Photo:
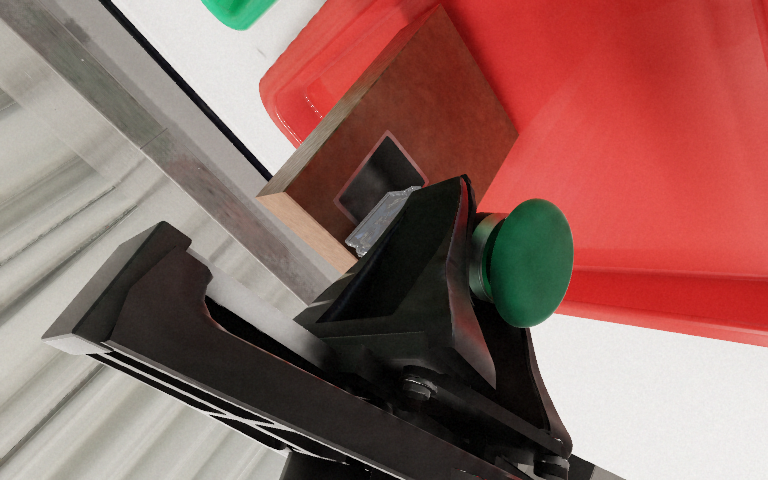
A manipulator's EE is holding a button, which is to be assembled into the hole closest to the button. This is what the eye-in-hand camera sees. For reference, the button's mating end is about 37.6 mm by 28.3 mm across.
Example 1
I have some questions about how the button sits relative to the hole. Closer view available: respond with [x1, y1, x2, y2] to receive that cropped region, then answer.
[260, 70, 610, 420]
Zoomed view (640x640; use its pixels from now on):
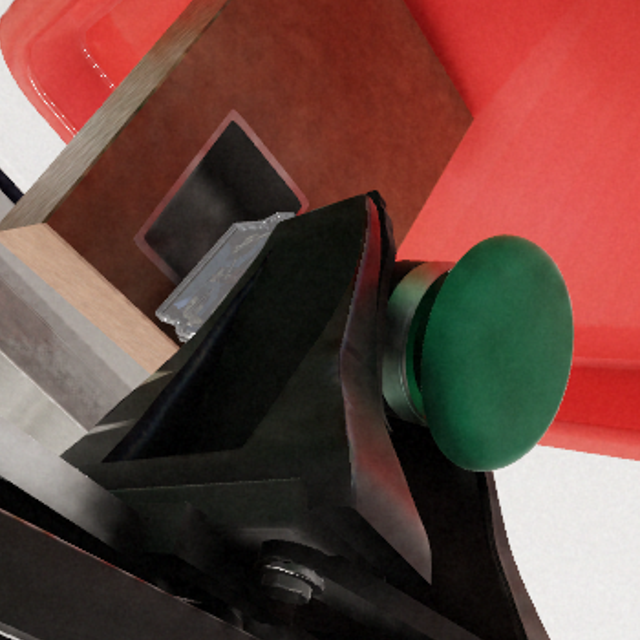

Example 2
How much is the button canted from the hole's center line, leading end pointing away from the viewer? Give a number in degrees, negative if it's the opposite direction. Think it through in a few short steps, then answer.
Leading end at (227, 309)
50 mm back along its center line: (395, 336)
If it were straight, that would be at (392, 315)
The difference has a component of 2.8 px away from the viewer
At about 3.73 px/mm, that's 2.8 / 3.73 = 0.8 mm
Its tail end leans asin(0.8 / 50) = 1° that way, so its leading end points toward the viewer
Final answer: -1

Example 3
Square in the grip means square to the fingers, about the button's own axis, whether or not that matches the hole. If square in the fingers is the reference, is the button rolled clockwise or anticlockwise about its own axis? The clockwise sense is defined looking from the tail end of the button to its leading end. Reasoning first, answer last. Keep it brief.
Across its leading end, its midline runs from (188, 356) to (264, 265)
Square in the fingers, that would run from (193, 360) to (260, 260)
So it's rolled about 7° clockwise
Final answer: clockwise

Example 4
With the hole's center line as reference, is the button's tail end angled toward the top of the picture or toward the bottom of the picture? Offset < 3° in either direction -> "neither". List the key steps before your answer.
Leading end at (227, 309)
50 mm back along its center line: (395, 336)
If it were straight, that would be at (392, 315)
The difference has a component of 21.3 px toward the bottom of the picture
At about 5.53 px/mm, that's 21.3 / 5.53 = 3.9 mm
Its tail end leans asin(3.9 / 50) = 4° that way, so its leading end points toward the top of the picture
Final answer: down

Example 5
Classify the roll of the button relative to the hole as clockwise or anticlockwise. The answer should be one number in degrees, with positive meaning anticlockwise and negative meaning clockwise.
-5

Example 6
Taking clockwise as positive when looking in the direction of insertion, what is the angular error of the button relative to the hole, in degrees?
5°

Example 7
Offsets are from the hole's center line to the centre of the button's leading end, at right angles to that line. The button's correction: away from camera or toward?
Away from the camera.

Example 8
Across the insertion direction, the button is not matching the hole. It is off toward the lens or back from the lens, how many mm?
Toward the lens, 2.8 mm.

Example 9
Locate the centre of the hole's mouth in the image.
(229, 220)

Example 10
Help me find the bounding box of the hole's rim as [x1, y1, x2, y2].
[141, 117, 303, 322]

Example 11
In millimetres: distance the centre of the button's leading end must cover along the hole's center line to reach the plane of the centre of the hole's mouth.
1.6 mm

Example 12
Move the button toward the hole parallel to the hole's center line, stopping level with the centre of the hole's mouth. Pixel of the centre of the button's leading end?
(224, 309)

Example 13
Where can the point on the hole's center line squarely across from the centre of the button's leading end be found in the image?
(233, 219)
